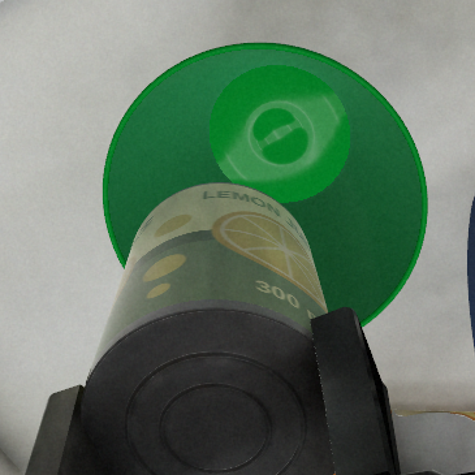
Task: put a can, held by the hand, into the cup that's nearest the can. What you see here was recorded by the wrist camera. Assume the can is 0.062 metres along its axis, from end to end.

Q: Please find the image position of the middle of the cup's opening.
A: x=262, y=210
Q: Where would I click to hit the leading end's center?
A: x=220, y=268
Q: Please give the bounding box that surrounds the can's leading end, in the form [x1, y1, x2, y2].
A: [130, 181, 310, 346]
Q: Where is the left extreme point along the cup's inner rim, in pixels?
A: x=109, y=168
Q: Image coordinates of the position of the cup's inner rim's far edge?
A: x=222, y=342
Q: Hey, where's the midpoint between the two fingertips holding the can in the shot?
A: x=216, y=394
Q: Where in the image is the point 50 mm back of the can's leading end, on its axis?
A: x=217, y=388
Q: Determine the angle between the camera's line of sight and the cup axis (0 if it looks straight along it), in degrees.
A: 20°
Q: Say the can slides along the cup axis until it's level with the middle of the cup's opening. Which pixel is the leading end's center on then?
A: x=224, y=255
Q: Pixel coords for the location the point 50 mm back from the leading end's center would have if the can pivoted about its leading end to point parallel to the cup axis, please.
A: x=180, y=386
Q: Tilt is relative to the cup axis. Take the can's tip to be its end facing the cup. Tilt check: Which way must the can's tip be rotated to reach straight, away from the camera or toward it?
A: The tip must be rotated 2° toward the camera.
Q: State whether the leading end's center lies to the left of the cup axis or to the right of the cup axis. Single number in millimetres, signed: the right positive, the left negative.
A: -5.6
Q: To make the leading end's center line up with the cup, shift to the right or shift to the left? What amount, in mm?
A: right, 5.6 mm
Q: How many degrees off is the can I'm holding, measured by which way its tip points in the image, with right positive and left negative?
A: -7°
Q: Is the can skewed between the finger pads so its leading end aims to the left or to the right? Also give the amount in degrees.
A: 0°
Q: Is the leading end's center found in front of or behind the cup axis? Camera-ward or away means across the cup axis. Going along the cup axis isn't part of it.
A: behind
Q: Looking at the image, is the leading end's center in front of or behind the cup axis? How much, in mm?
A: behind, 13.9 mm
